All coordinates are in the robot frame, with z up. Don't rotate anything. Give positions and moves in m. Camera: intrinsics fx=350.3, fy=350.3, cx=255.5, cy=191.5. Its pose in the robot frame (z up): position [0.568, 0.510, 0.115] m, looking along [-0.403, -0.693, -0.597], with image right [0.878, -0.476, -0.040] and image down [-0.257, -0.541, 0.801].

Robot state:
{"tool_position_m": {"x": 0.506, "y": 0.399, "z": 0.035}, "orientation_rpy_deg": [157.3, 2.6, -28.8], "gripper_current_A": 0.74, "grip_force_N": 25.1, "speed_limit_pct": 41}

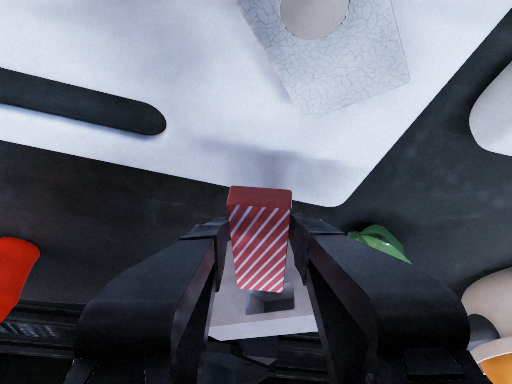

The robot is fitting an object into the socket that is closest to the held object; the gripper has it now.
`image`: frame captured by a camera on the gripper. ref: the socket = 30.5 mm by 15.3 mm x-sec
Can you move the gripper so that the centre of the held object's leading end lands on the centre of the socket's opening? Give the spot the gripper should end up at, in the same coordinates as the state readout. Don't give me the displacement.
{"x": 0.506, "y": 0.389, "z": 0.041}

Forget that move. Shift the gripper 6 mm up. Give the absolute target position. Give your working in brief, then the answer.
Now at {"x": 0.506, "y": 0.399, "z": 0.035}
Move by {"x": 0.000, "y": 0.000, "z": 0.006}
x: 0.506 + 0.000 = 0.506
y: 0.399 + 0.000 = 0.399
z: 0.035 + 0.006 = 0.041
=> {"x": 0.506, "y": 0.399, "z": 0.041}

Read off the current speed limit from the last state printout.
41%
